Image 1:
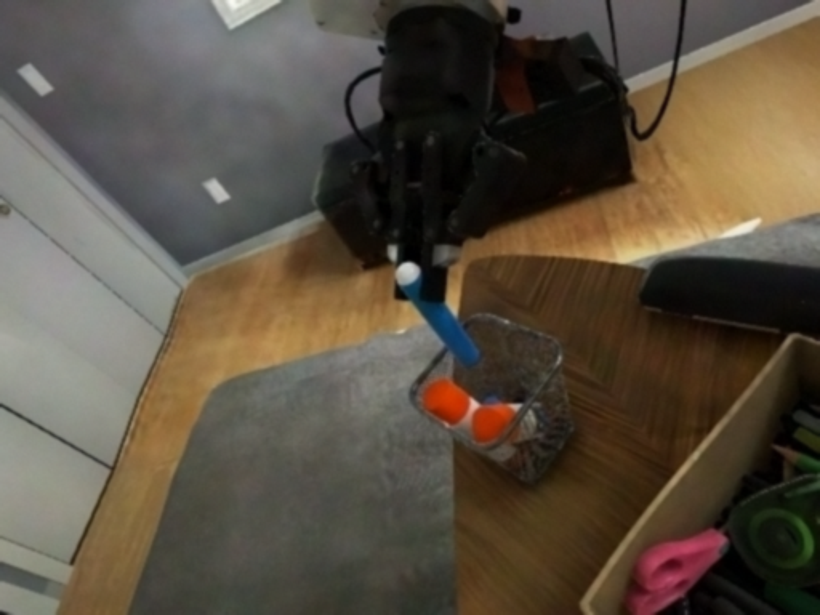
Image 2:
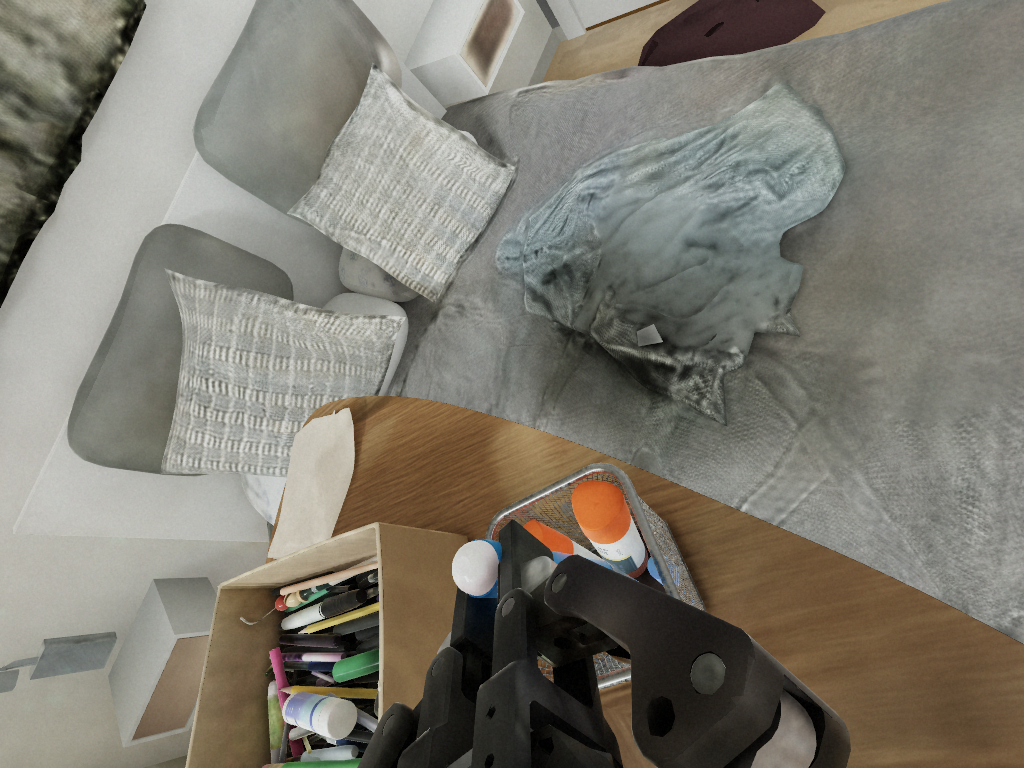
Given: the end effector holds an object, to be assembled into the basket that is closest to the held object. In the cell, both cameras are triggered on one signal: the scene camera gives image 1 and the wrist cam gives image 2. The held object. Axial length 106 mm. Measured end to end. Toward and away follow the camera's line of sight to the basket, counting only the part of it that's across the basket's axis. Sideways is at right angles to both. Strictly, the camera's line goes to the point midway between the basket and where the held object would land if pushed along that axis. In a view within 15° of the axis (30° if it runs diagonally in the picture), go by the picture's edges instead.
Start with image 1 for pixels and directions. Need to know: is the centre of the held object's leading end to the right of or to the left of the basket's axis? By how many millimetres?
0 mm

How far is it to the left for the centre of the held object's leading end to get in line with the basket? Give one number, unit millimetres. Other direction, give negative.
0

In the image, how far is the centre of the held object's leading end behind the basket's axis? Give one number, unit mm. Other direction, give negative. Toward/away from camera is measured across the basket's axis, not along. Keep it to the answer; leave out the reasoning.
17
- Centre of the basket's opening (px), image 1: (480, 373)
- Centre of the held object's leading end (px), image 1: (469, 358)
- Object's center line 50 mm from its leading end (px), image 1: (440, 319)
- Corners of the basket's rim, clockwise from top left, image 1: (474, 312), (563, 348), (488, 451), (405, 397)
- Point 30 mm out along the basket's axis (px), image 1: (464, 351)
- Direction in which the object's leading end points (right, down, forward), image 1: [0.48, 0.61, 0.63]
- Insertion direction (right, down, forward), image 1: [0.47, 0.62, 0.64]
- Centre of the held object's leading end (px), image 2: (599, 578)
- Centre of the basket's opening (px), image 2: (570, 576)
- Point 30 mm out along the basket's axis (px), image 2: (540, 574)
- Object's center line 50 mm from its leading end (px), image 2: (548, 573)
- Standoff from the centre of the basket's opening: 3 mm
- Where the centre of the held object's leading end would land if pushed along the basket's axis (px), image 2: (601, 578)
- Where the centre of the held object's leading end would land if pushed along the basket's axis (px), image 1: (470, 360)

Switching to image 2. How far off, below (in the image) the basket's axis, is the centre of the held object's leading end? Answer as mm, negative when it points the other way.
0

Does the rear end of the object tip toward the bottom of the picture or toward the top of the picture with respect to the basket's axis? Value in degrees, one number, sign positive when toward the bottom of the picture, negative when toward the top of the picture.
-1
